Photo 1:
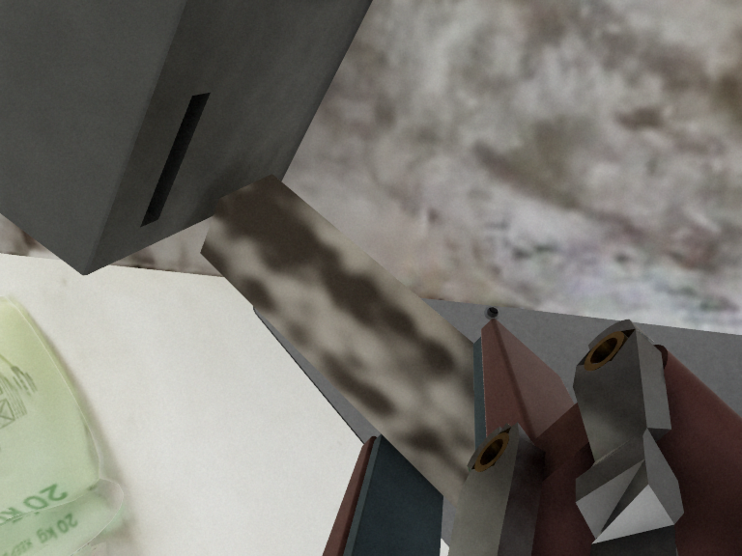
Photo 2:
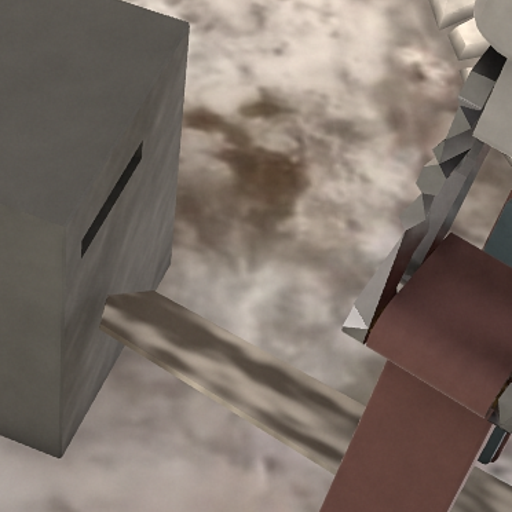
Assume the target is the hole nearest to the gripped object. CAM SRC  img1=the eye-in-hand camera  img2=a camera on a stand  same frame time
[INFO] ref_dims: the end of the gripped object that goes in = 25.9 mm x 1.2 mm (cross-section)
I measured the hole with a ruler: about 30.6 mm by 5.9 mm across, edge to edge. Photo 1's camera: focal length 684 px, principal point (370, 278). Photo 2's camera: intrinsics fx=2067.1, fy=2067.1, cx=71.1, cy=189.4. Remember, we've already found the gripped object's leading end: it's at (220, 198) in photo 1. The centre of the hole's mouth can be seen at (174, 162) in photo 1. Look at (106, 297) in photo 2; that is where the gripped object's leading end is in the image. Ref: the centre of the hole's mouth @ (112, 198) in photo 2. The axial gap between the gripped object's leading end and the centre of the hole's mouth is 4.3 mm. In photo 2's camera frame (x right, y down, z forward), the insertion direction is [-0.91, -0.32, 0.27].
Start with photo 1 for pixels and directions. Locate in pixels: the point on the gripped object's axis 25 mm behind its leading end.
(302, 274)

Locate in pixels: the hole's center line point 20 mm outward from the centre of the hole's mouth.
(255, 220)

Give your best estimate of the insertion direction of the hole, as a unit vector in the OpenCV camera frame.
[-0.81, -0.58, 0.10]

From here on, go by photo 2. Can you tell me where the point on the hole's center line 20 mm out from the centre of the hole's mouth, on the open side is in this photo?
(202, 230)

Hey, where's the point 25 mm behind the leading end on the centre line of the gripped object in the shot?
(208, 356)

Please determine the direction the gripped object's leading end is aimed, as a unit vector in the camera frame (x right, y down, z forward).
[-0.82, -0.46, 0.33]

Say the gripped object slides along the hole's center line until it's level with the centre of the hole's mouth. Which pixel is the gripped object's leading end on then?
(88, 290)

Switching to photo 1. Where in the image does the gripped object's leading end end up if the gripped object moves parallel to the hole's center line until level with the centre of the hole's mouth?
(205, 187)

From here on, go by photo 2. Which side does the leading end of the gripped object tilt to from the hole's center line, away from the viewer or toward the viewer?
away

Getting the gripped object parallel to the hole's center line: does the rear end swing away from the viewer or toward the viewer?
away

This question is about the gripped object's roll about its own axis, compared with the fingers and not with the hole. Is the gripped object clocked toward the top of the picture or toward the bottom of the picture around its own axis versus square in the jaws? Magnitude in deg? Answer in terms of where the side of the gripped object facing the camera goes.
15° up

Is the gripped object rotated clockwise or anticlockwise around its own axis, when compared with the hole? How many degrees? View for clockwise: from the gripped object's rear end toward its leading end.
27° clockwise

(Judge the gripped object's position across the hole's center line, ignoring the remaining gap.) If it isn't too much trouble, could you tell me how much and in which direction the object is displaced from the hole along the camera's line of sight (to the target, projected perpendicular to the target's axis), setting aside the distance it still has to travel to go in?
7.1 mm away from the camera

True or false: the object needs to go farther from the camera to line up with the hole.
False

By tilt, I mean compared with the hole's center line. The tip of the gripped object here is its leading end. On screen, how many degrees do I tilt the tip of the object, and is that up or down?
9°, down

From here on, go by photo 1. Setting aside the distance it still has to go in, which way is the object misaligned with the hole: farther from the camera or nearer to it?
Farther

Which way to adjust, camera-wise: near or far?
Near.
